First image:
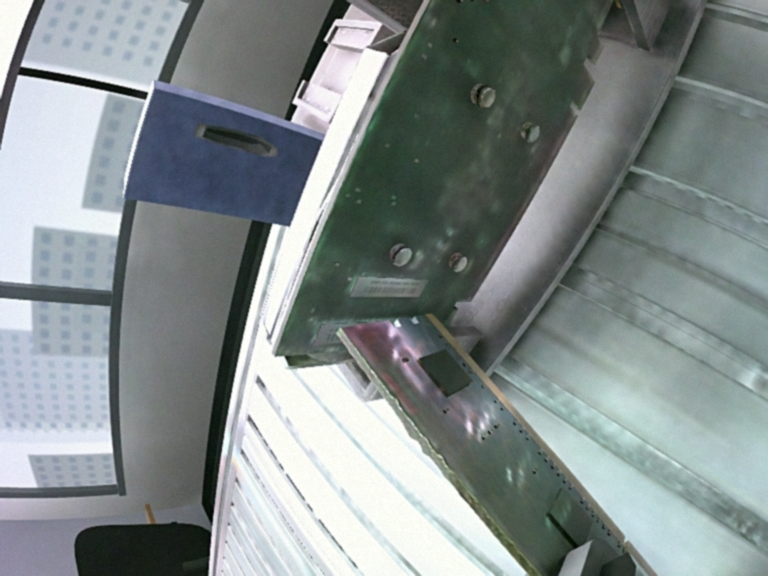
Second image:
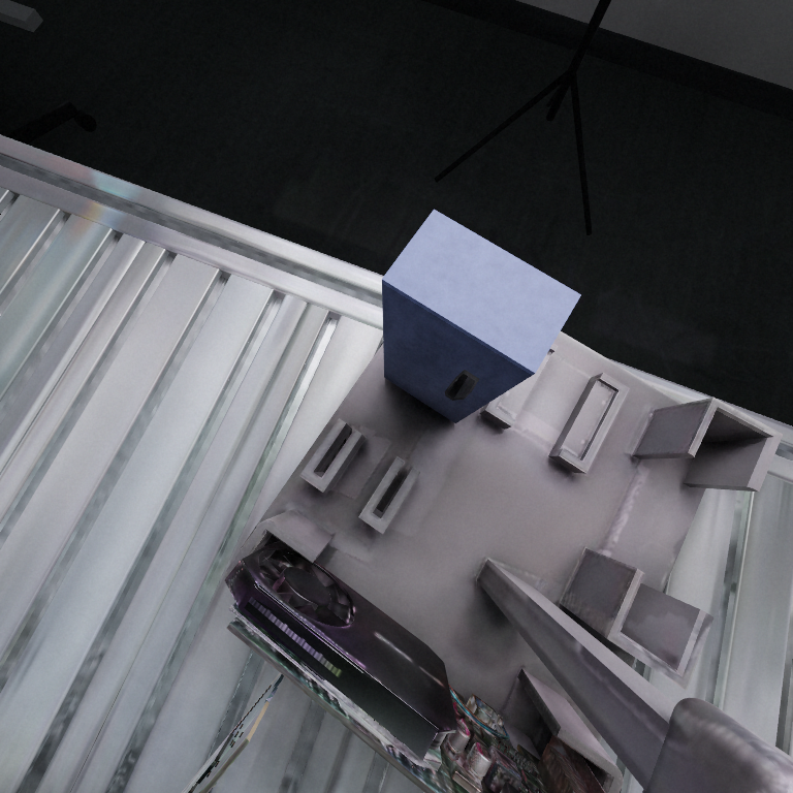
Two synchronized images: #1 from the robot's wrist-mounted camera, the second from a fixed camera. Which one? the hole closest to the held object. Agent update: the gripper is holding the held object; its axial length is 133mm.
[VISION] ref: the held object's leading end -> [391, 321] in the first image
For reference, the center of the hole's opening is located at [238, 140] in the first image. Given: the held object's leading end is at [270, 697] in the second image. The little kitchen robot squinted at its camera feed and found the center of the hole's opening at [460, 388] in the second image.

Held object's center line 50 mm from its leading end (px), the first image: [552, 513]
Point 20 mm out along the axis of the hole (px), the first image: [249, 152]
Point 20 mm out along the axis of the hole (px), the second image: [435, 428]
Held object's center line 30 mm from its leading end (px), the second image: [213, 767]
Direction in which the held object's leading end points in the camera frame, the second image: [0.64, -0.77, 0.02]
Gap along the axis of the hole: 130.1 mm
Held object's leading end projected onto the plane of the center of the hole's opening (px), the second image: [464, 390]
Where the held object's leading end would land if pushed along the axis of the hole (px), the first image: [236, 135]

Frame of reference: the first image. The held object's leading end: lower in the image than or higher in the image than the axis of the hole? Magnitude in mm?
Higher, 2.3 mm

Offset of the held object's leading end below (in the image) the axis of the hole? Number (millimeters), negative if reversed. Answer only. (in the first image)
-2.3

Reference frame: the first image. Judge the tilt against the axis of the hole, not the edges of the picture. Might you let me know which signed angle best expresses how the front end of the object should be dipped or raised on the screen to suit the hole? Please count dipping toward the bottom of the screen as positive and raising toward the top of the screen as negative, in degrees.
+10.4°

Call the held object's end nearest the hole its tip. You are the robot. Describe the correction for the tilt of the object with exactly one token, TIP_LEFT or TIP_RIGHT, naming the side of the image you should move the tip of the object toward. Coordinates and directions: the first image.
TIP_RIGHT
